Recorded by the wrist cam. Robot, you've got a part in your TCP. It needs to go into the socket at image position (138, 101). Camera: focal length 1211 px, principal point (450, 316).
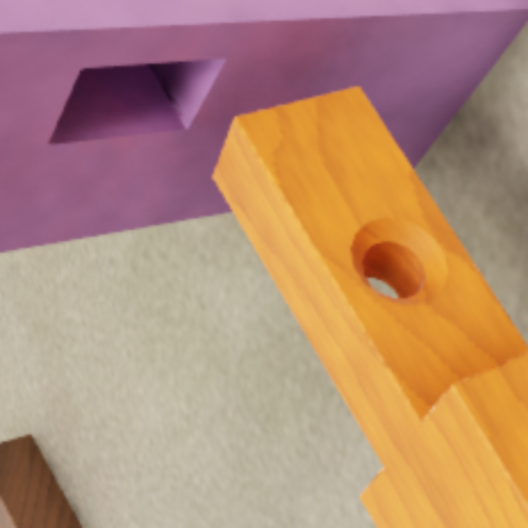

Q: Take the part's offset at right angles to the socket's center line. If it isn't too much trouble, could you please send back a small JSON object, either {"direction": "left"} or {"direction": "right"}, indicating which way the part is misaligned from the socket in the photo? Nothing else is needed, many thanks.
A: {"direction": "right"}
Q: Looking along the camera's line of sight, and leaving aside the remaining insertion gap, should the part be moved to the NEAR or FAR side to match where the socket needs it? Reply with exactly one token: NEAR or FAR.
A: NEAR
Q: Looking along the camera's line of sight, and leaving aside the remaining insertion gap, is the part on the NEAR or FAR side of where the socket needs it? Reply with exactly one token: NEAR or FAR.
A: FAR
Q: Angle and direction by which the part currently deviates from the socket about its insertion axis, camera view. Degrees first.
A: 10° counterclockwise
